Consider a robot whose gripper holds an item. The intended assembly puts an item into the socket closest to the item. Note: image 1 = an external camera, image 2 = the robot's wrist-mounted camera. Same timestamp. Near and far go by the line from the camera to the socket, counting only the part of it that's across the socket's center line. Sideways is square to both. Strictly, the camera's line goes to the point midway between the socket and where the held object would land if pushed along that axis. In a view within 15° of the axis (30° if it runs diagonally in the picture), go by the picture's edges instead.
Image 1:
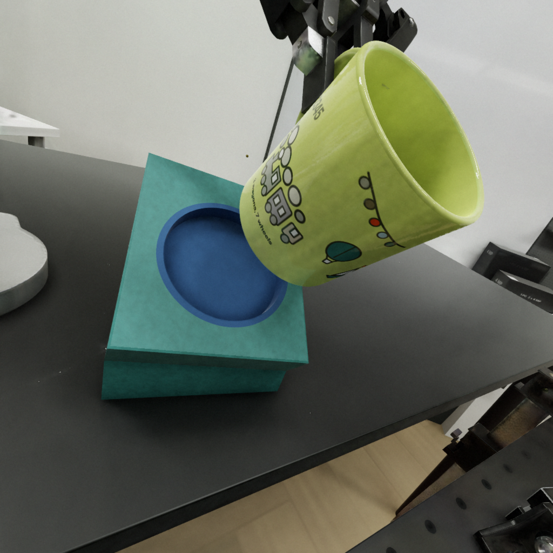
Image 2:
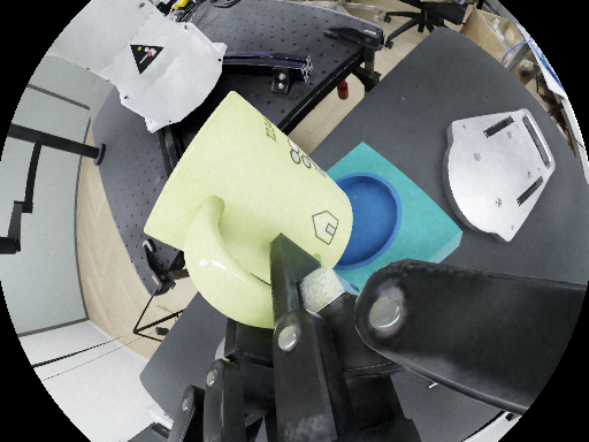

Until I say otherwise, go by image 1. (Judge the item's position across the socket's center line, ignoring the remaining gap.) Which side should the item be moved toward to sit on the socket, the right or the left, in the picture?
left
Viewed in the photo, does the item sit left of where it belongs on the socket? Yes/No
No
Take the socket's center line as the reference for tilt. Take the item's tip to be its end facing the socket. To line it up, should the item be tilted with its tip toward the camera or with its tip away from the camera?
Tilt it 3° with its tip toward the camera.
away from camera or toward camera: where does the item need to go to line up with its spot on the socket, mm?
toward camera, 29.8 mm
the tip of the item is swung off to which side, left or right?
left
